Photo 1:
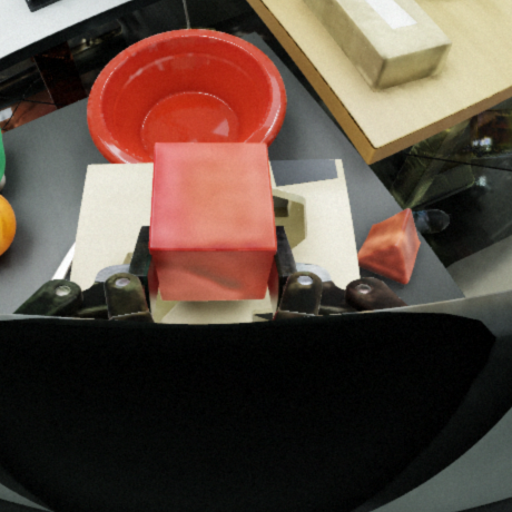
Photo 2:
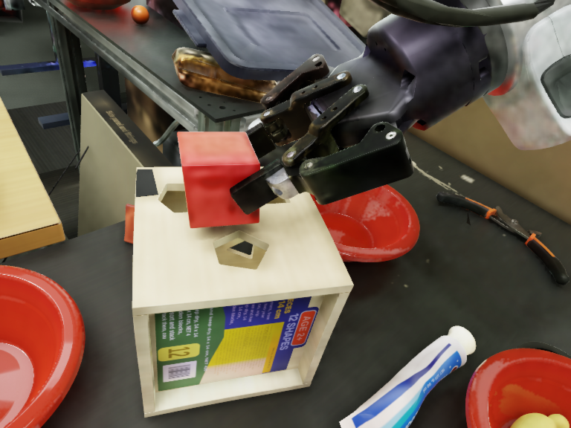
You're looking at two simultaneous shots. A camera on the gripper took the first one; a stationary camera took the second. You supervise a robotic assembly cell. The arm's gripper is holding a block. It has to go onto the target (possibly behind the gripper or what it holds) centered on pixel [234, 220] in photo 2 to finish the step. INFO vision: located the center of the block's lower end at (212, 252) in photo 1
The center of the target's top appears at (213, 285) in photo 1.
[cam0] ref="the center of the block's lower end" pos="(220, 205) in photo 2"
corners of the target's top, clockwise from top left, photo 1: (87, 163), (341, 157), (374, 424), (52, 422)
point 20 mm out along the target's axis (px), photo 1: (212, 271)
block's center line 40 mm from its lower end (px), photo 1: (208, 210)
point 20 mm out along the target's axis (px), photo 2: (236, 198)
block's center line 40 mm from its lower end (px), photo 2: (223, 157)
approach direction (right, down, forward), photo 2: [-0.16, 0.76, 0.62]
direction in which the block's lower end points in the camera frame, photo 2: [-0.14, 0.76, 0.63]
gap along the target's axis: 15 mm
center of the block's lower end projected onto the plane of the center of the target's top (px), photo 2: (219, 220)
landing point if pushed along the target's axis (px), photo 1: (213, 263)
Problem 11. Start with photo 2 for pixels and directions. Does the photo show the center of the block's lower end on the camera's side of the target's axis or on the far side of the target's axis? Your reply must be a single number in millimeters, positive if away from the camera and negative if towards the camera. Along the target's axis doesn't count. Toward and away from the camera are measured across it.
-2
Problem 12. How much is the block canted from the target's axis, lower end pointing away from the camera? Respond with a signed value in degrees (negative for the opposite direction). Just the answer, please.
0
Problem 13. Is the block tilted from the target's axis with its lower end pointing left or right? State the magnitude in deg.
right, 1 degree
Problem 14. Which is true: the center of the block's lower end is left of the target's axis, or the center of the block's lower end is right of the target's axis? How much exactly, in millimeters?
left, 11 mm
